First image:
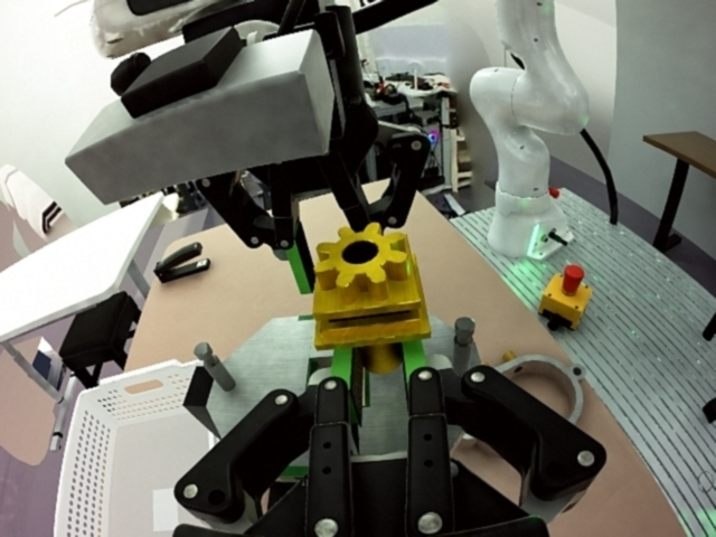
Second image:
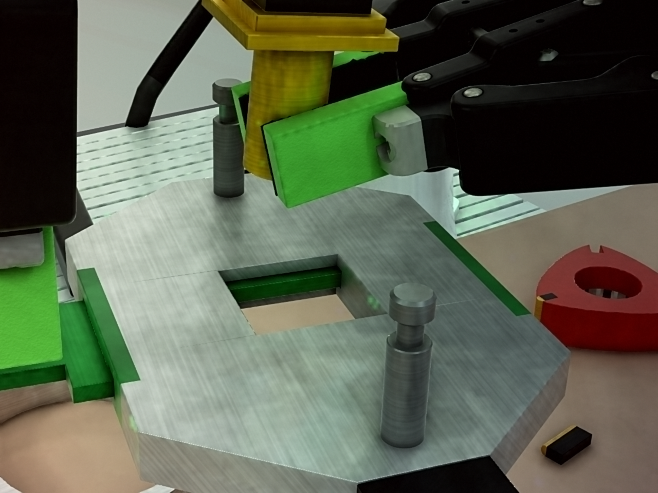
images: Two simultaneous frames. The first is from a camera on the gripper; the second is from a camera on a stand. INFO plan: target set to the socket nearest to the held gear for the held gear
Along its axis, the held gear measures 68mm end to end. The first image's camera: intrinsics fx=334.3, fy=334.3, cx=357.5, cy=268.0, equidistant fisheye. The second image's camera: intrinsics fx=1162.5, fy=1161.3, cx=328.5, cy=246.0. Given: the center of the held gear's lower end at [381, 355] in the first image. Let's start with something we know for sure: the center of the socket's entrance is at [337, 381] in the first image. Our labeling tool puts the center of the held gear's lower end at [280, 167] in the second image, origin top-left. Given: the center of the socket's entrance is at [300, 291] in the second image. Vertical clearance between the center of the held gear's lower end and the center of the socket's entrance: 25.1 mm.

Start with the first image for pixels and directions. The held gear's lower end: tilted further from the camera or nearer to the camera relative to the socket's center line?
further
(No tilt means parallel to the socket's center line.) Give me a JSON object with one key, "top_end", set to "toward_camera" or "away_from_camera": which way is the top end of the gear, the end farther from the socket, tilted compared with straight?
{"top_end": "toward_camera"}
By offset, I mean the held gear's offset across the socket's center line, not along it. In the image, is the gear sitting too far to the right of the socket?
Yes
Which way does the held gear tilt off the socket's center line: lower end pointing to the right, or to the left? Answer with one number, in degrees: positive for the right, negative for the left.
1
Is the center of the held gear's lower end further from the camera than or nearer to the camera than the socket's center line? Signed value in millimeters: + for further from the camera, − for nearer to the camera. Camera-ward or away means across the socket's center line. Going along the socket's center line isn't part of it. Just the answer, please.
-9.6
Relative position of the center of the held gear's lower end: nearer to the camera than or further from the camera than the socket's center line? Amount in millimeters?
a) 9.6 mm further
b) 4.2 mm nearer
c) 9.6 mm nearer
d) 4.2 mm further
c
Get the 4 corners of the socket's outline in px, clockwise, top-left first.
[309, 357], [368, 352], [369, 406], [303, 410]
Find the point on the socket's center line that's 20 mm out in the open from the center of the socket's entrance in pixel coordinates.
[329, 360]
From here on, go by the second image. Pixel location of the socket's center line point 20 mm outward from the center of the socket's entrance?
[301, 226]
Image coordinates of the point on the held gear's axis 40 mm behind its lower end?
[296, 31]
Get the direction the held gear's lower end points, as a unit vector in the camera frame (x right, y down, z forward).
[-0.12, 0.90, 0.43]
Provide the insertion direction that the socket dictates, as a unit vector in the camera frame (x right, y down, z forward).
[-0.04, 0.89, 0.45]
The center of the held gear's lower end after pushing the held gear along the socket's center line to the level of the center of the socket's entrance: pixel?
[279, 245]
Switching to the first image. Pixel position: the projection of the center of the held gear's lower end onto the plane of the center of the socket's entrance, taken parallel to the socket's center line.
[386, 381]
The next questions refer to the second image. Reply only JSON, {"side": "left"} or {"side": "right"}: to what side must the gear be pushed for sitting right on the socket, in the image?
{"side": "right"}
